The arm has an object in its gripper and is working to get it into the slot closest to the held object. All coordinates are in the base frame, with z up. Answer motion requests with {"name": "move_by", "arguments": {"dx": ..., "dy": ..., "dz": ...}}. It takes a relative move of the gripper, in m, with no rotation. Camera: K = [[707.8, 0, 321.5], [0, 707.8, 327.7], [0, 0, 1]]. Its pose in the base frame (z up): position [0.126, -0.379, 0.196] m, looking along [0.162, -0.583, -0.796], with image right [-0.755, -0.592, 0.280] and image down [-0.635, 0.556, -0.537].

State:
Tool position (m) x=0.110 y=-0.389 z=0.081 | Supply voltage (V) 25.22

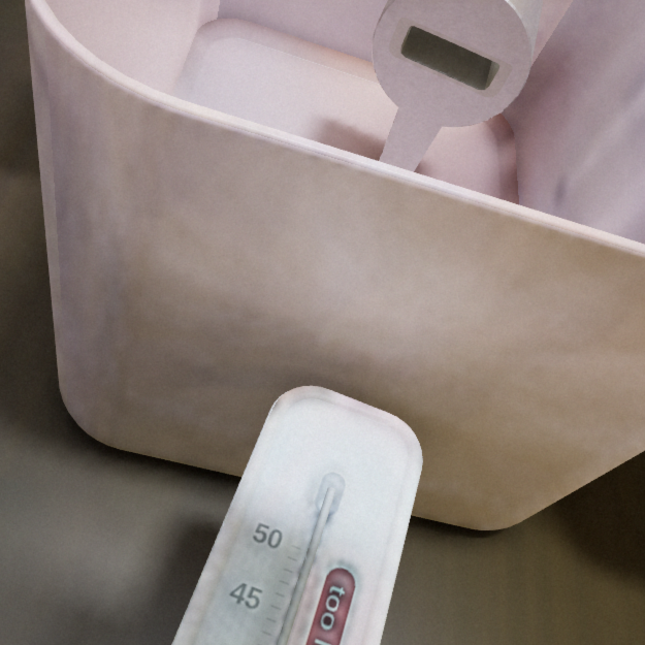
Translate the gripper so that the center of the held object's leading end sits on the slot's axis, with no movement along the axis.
{"name": "move_by", "arguments": {"dx": 0.003, "dy": 0.001, "dz": -0.003}}
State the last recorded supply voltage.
25.22 V
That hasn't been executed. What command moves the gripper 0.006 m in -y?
{"name": "move_by", "arguments": {"dx": 0.000, "dy": -0.006, "dz": 0.000}}
